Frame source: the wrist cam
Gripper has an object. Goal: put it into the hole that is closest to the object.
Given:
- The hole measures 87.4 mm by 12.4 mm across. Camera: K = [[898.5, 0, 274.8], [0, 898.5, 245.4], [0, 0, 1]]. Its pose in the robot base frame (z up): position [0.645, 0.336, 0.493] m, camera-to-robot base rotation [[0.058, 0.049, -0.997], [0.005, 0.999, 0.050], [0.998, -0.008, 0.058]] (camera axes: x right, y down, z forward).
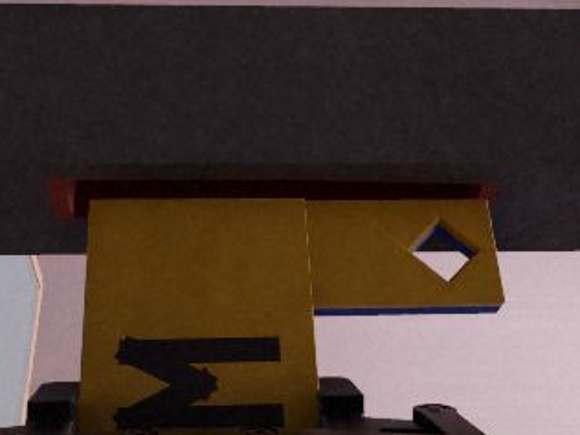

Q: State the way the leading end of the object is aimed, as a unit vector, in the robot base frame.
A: [-0.51, -0.86, -0.02]

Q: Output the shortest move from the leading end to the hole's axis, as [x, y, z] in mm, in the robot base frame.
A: [-0.5, 0.4, -3.2]

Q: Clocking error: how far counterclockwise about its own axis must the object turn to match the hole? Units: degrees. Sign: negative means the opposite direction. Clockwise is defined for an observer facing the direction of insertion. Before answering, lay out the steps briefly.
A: Across its leading end, its midline runs from (93, 208) to (482, 205)
Matched to the hole, that would run from (93, 210) to (482, 203)
So it's rolled about 1° clockwise
Final answer: 1

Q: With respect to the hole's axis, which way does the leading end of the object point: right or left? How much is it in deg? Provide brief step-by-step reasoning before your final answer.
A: Leading end at (291, 207)
30 mm back along its center line: (300, 339)
If it were straight, that would be at (299, 329)
The difference has a component of 0.5 px right
At about 5.17 px/mm, that's 0.5 / 5.17 = 0.1 mm
Its tail end leans asin(0.1 / 30) = 0° that way
Final answer: 0 degrees

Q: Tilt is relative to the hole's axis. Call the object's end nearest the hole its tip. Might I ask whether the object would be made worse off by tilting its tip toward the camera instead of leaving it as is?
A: Yes

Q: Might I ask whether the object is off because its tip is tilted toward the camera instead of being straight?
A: Yes

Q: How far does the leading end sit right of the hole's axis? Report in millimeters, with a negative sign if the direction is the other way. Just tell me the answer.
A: 3.2

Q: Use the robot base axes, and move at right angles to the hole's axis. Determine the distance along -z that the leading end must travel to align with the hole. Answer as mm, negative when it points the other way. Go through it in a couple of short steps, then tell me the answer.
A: Move right ≈ -3.2 mm, along [0.07, -0.05, 1.00]
Move farther from the camera ≈ 0.4 mm, along [-0.77, 0.63, 0.09]
z: -3.2 × 1.0 + 0.4 × 0.09 = -3.2 mm
Final answer: 3.2
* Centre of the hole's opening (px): (275, 198)
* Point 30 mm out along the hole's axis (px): (281, 318)
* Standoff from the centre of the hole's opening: 2.8 mm
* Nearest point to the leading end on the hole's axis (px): (275, 209)
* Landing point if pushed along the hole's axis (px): (290, 196)
